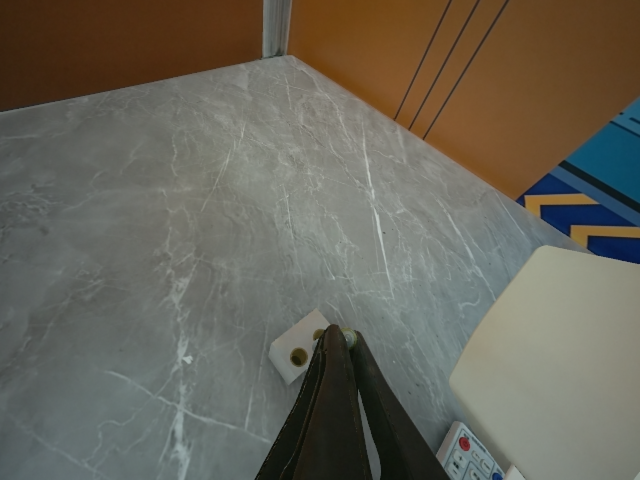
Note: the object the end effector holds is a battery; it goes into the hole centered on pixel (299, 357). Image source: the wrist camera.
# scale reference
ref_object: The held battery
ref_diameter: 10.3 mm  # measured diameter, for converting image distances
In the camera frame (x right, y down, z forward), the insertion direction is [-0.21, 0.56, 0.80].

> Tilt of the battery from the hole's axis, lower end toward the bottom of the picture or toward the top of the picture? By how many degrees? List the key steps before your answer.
Lower end at [319, 347]
30 mm back along its center line: [337, 341]
If it were straight, that would be at [331, 335]
The difference has a component of 6.1 px toward the bottom of the picture
At about 2.01 px/mm, that's 6.1 / 2.01 = 3.0 mm
Its back end leans asin(3.0 / 30) = 6° that way, so its lower end points toward the top of the picture
Final answer: 6 degrees up
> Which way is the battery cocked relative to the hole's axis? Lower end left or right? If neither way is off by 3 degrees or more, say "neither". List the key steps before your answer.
Lower end at [319, 347]
30 mm back along its center line: [337, 341]
If it were straight, that would be at [331, 335]
The difference has a component of 6.0 px right
At about 1.87 px/mm, that's 6.0 / 1.87 = 3.2 mm
Its back end leans asin(3.2 / 30) = 6° that way, so its lower end points left
Final answer: Left
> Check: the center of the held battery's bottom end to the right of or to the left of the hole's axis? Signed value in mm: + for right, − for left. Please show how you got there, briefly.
Lower end at [319, 347], hole at [299, 357]
Gap along the axis ≈ 33.1 mm
Pushed straight in, it lands at [310, 358]
Its miss has a component of 11.1 px right
Scale that way ≈ 1.38 px/mm
Offset = 11.1 / 1.38 = 8.0 mm
Final answer: +8.0
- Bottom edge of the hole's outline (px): [298, 365]
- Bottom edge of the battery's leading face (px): [319, 357]
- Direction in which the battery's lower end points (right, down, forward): [-0.31, 0.46, 0.83]
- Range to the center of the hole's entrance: 20.2 cm
